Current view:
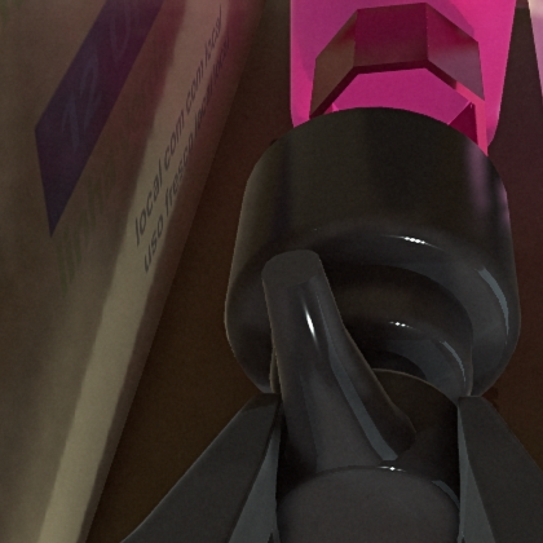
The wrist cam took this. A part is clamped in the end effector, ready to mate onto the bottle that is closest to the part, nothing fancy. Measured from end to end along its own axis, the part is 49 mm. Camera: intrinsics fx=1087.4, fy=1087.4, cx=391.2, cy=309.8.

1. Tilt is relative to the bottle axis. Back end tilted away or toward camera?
away

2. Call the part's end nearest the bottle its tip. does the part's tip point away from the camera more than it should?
no

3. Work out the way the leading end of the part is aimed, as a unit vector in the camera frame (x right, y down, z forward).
[0.00, -0.68, 0.73]

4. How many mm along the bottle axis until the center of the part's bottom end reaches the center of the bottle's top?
32.1 mm

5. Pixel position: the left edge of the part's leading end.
(242, 217)

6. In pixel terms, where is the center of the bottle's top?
(399, 140)

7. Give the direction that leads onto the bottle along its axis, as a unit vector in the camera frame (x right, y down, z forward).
[0.01, -0.66, 0.75]

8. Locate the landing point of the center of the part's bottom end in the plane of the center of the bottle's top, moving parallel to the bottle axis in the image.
(380, 95)

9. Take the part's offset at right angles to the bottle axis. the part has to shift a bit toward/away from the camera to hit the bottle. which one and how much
away, 8.1 mm
